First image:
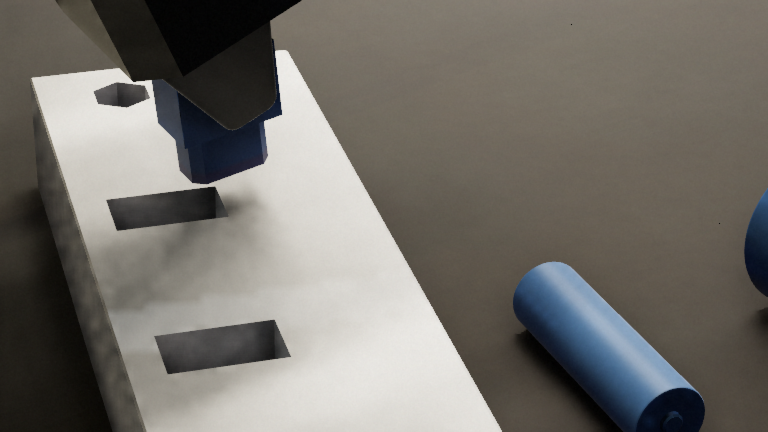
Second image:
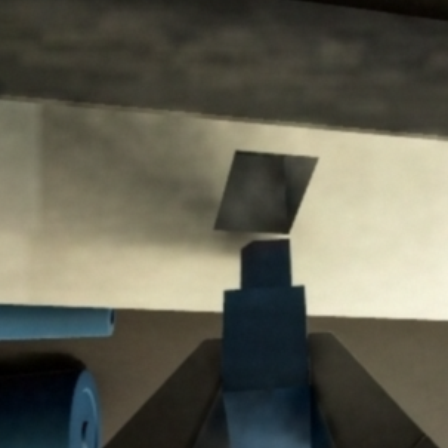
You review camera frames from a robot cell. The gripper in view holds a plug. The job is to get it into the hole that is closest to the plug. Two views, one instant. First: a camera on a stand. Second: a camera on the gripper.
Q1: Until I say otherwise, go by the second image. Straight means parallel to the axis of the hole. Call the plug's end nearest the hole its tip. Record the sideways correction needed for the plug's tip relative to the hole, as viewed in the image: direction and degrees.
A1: Left, 2°
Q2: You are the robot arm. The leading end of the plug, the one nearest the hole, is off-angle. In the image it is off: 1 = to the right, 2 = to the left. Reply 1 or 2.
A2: 1
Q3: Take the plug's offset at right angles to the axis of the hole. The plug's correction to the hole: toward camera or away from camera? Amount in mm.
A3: Toward camera, 12.8 mm.
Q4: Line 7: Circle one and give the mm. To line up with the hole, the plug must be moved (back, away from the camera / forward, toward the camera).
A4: Forward, toward the camera, 12.8 mm
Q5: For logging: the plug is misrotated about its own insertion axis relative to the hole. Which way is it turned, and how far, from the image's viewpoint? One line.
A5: counterclockwise 15 degrees
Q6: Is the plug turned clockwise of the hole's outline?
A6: No.
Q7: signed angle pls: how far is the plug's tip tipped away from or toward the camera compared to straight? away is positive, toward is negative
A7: +6°
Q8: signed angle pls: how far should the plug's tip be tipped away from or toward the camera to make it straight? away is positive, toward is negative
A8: -6°
